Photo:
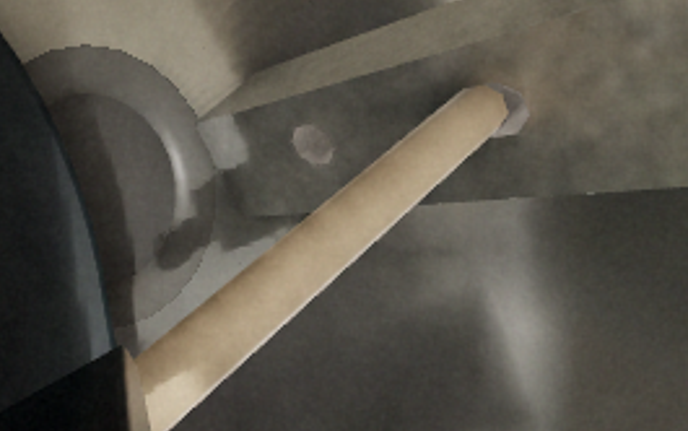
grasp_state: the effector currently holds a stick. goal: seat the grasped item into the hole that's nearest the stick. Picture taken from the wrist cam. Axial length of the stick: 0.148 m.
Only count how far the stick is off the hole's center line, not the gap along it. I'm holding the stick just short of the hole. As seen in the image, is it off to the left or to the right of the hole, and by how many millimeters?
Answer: To the left, 2.2 mm
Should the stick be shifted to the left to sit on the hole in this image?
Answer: No
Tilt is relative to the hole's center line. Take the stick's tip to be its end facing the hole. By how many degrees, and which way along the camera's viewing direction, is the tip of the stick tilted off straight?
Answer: 6° away from the camera
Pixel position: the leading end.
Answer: (479, 109)
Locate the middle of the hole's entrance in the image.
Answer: (493, 110)
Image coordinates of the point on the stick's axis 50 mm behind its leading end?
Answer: (343, 228)
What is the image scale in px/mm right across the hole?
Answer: 5.0
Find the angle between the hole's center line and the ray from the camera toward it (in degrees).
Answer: 38°
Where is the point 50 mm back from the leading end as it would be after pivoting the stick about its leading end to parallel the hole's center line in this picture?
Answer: (344, 254)
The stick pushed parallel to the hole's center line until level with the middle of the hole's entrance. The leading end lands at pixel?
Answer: (483, 105)
